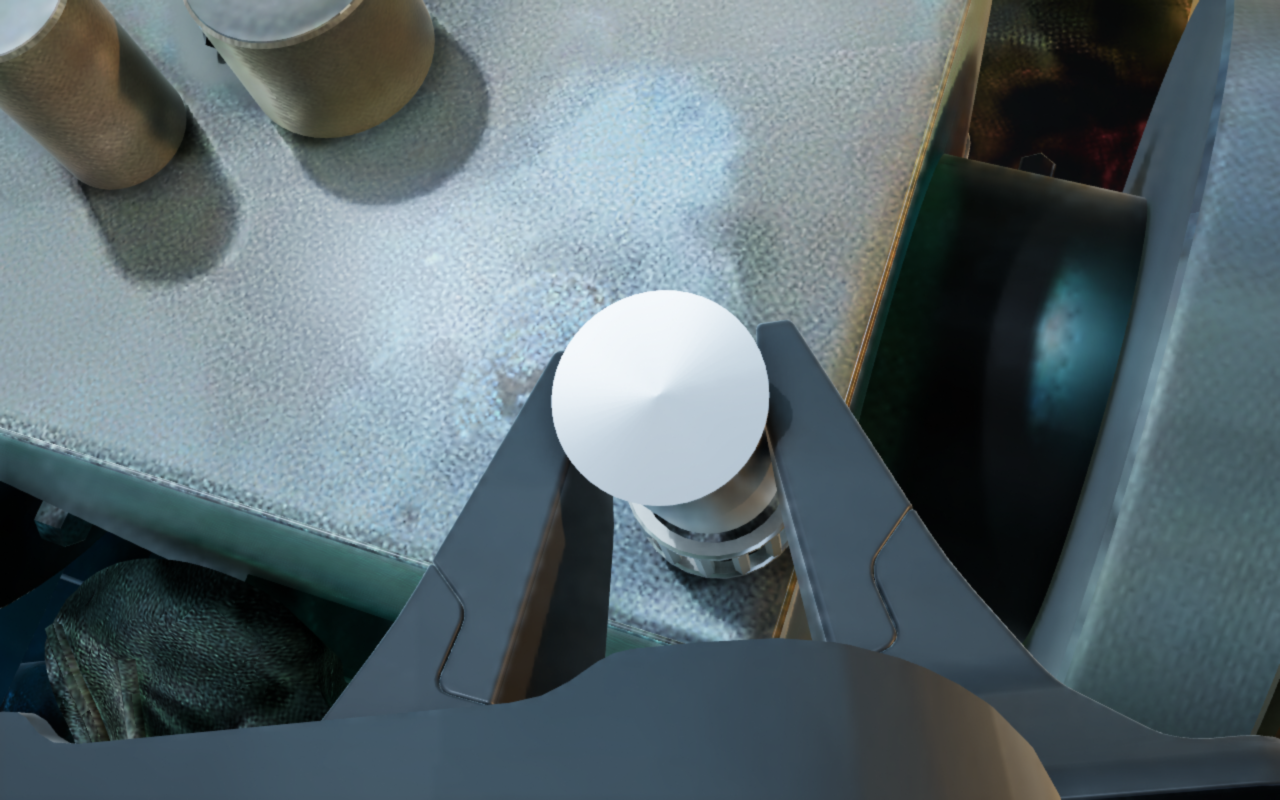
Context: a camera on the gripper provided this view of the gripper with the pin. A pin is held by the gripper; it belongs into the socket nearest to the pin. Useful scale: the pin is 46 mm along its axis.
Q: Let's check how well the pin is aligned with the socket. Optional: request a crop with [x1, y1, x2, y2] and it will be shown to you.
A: [480, 170, 980, 670]
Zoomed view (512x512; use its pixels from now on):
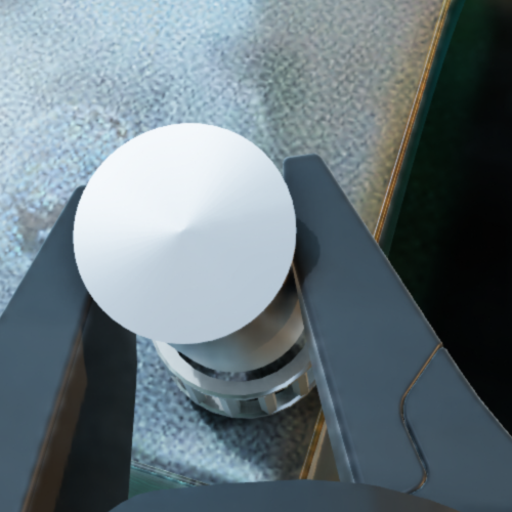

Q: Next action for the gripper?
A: Tilt the pin's tail end 4° right and 8° to the far side, pivoting on its bottom. Then push it straight in.
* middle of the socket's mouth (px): (238, 306)
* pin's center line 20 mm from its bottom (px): (215, 271)
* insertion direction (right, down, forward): [0.14, 0.33, 0.93]
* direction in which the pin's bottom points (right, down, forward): [0.16, 0.18, 0.97]
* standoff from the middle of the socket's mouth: 6.0 mm
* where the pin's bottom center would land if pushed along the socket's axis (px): (238, 308)
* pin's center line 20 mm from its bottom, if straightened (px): (219, 244)
